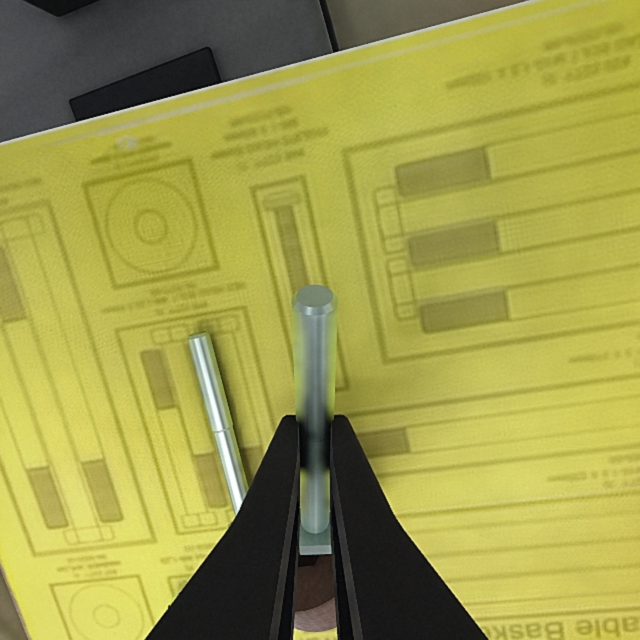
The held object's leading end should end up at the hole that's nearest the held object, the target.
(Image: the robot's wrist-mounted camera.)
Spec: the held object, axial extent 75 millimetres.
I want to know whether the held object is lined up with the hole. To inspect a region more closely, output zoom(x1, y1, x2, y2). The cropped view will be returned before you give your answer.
zoom(150, 370, 390, 610)
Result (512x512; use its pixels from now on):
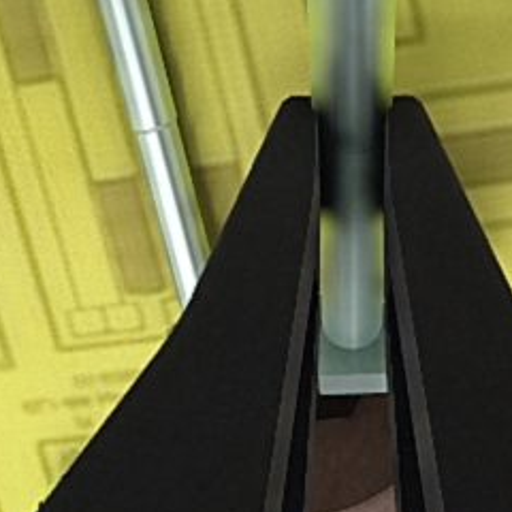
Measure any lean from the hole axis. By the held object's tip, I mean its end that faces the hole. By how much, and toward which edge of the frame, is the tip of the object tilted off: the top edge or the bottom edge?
8° toward the bottom edge
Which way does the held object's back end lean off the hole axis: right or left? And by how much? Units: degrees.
right, 14°
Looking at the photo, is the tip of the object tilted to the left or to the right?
To the left.
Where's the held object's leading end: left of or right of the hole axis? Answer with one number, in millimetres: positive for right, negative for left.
6
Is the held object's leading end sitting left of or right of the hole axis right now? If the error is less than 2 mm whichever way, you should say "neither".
right
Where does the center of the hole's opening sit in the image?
(317, 359)
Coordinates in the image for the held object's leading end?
(352, 343)
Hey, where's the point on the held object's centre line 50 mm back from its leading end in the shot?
(351, 63)
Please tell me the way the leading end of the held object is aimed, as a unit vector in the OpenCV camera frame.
[0.00, 0.76, 0.65]
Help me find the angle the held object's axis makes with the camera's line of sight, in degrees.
28°
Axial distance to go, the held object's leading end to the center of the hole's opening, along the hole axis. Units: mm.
6 mm
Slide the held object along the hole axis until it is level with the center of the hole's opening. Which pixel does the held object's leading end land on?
(363, 360)
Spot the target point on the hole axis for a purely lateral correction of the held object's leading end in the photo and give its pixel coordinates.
(304, 342)
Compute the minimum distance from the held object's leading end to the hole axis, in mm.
6 mm
